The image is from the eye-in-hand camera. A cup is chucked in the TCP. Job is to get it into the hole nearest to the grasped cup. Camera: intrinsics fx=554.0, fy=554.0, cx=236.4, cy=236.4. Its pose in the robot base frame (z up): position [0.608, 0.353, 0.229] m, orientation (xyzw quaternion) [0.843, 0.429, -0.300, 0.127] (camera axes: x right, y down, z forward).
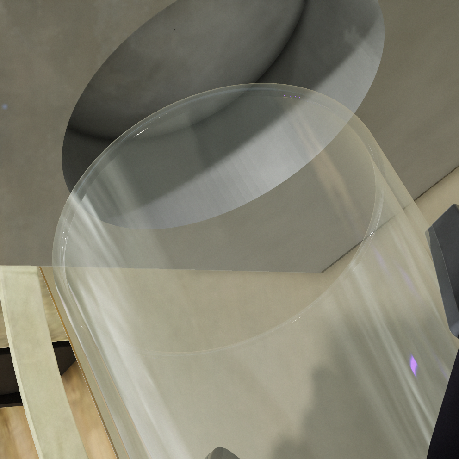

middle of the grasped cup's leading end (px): (230, 242)
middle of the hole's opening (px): (234, 124)
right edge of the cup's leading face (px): (379, 154)
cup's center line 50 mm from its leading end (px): (335, 441)
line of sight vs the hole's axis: 57°
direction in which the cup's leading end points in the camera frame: [-0.34, -0.62, 0.70]
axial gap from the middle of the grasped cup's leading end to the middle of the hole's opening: 21.7 mm
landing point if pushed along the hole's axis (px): (190, 169)
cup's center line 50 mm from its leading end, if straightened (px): (350, 457)

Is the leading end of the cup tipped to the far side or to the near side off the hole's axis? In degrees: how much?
far side, 21°

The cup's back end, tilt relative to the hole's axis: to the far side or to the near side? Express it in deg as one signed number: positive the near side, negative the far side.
21

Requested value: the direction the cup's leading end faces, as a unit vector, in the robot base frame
[-0.93, -0.18, -0.32]

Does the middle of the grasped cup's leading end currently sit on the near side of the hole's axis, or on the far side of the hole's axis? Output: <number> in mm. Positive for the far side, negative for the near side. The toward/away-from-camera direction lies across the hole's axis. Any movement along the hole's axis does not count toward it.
7.0

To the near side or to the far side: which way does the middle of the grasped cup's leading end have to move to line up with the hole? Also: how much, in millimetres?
near side, 7.0 mm

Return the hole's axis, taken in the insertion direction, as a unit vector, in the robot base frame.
[-1.00, 0.00, 0.00]

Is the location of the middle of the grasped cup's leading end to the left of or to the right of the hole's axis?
left

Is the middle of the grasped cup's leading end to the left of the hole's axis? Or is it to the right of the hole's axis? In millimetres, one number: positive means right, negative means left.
-14.1

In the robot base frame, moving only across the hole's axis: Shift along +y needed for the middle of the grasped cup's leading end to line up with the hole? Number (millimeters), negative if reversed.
15.7
